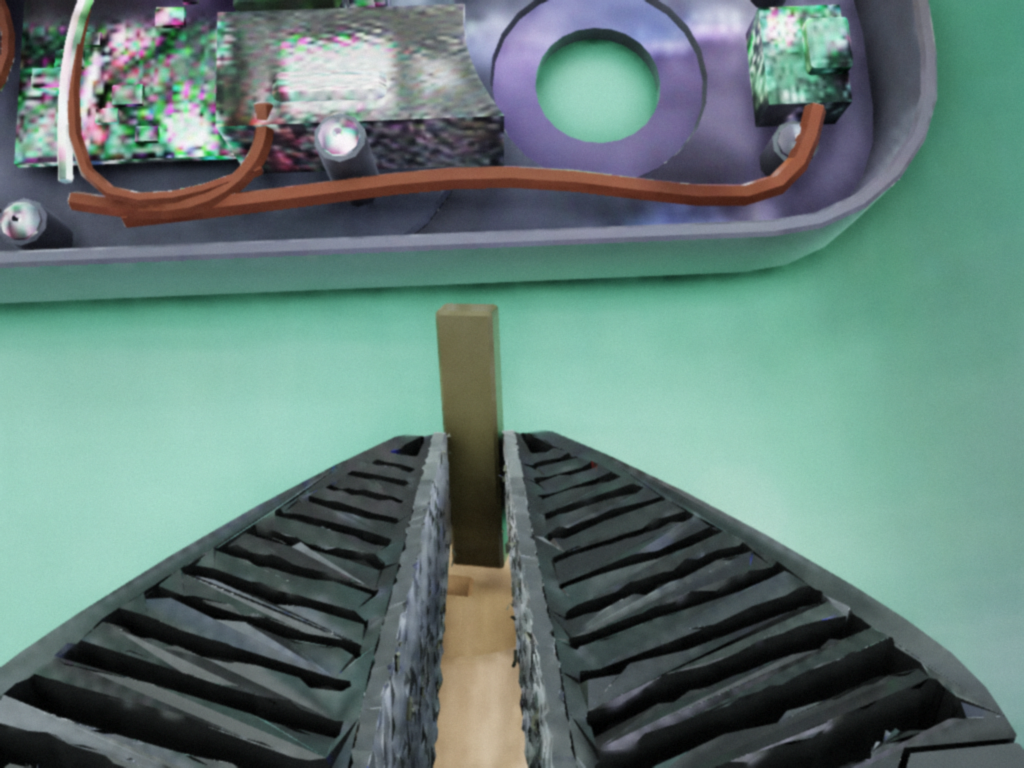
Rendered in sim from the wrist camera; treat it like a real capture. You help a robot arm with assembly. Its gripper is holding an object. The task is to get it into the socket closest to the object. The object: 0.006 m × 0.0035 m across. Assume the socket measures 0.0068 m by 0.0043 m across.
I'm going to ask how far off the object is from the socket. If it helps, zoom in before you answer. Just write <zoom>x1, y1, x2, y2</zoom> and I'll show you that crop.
<zoom>280, 250, 680, 650</zoom>
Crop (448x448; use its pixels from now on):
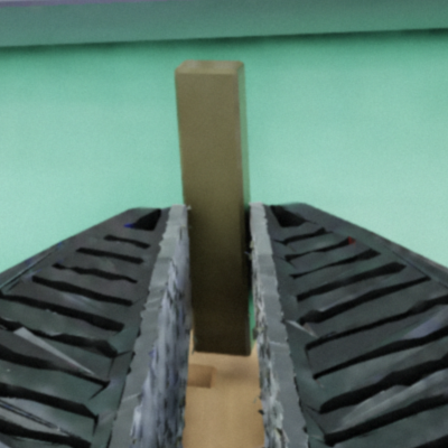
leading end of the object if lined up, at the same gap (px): (185, 347)
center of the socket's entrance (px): (183, 373)
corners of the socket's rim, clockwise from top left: (152, 359), (217, 366), (215, 388), (147, 381)
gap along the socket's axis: 3 mm
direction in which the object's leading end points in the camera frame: [0.04, 0.94, 0.35]

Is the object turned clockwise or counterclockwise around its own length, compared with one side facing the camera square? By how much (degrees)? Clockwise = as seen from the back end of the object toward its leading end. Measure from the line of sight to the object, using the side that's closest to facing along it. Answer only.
16 deg clockwise
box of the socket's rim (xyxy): [147, 359, 217, 388]
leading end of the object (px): (225, 347)
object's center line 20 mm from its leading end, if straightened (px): (246, 164)

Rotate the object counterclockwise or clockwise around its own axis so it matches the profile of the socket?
counterclockwise

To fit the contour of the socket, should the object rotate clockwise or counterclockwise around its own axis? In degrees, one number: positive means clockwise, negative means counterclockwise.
-11

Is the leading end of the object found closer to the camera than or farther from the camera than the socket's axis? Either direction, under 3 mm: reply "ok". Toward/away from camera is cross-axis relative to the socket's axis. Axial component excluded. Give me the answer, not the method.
ok
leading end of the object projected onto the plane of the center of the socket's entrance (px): (222, 373)

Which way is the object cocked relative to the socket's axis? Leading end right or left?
right

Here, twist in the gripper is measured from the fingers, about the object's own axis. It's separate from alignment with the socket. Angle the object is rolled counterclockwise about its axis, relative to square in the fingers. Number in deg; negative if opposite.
-14
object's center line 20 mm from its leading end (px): (215, 165)

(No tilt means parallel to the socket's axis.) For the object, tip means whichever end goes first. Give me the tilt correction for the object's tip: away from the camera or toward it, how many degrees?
Toward the camera, 2°

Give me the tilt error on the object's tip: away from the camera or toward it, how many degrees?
Away from the camera, 2°
